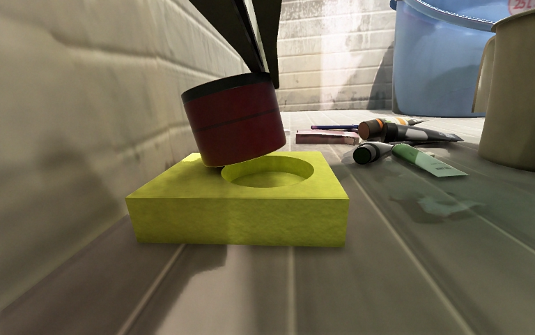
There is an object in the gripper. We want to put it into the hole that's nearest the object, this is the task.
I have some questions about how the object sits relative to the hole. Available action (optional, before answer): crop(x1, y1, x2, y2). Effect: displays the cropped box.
crop(150, 0, 390, 240)
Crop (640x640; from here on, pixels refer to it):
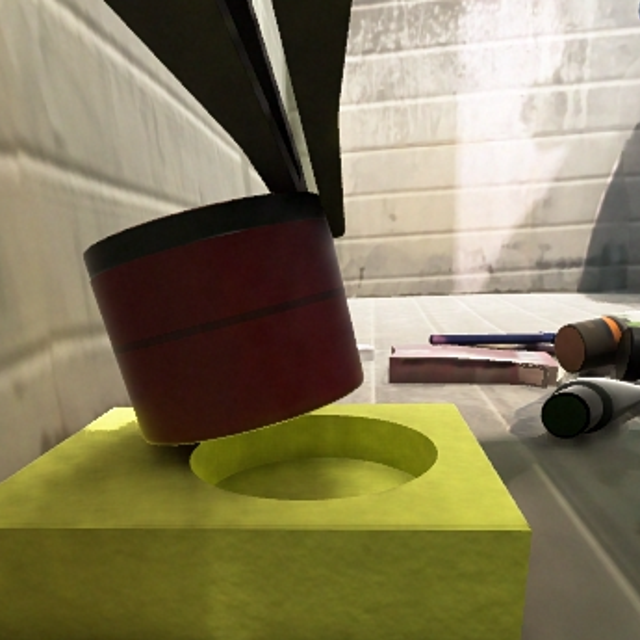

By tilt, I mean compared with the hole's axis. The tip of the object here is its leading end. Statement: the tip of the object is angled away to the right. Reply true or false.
true

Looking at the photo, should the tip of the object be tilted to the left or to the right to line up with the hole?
To the left.

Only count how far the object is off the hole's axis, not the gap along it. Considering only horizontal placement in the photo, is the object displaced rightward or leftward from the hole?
It's displaced leftward.

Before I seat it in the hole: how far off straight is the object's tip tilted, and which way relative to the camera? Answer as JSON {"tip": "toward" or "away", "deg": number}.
{"tip": "toward", "deg": 4.8}

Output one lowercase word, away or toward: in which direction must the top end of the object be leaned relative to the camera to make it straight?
toward

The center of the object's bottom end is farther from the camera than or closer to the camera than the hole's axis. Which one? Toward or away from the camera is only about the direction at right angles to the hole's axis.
farther

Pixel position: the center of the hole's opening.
(313, 448)

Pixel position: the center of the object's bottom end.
(255, 407)

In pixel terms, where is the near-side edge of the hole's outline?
(323, 499)

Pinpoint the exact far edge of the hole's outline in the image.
(306, 415)

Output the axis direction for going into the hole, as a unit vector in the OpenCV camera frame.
[0.03, 0.94, 0.33]

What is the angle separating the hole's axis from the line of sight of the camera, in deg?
70.4 degrees

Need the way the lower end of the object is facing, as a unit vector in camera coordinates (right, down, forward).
[0.24, 0.94, 0.26]

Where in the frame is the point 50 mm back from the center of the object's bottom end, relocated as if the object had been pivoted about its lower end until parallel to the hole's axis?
(242, 224)

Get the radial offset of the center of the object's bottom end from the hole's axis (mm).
20 mm
